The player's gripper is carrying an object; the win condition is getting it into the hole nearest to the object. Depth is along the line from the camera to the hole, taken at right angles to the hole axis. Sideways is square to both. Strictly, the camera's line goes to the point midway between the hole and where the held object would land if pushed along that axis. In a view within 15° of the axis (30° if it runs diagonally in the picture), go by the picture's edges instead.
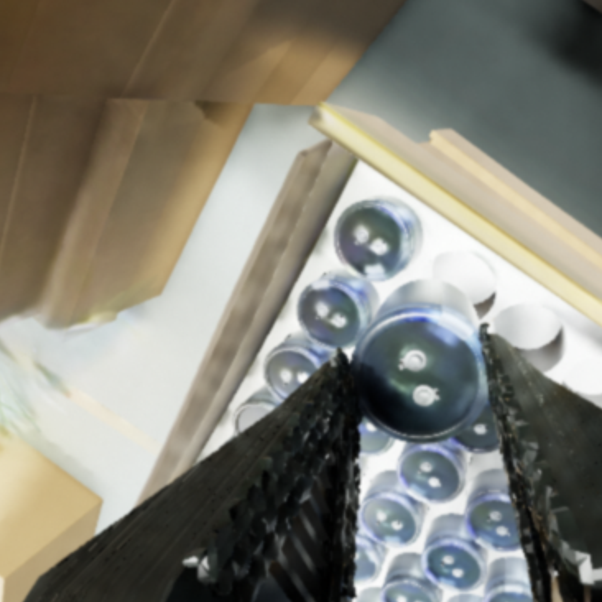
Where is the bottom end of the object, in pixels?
[427, 328]

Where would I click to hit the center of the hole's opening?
[456, 289]

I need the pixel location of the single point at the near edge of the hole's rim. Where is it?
[475, 255]

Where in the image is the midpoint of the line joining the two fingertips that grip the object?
[418, 359]

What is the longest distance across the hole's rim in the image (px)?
79 px

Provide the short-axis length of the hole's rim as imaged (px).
74 px

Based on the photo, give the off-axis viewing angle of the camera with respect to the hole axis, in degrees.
19 degrees

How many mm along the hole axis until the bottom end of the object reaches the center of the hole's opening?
Hard to tell at this size: probably 42 to 66 mm. A closer look would help.

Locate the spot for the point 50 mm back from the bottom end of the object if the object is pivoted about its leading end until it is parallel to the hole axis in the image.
[387, 397]

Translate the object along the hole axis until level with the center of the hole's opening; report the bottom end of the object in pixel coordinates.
[453, 283]

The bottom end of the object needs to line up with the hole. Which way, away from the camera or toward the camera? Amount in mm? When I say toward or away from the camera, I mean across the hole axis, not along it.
away, 2.2 mm

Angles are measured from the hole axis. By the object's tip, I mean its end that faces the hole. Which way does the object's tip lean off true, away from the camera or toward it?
Away

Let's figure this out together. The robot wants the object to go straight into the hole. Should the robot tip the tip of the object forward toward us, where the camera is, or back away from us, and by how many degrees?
Forward toward us, 11 degrees.
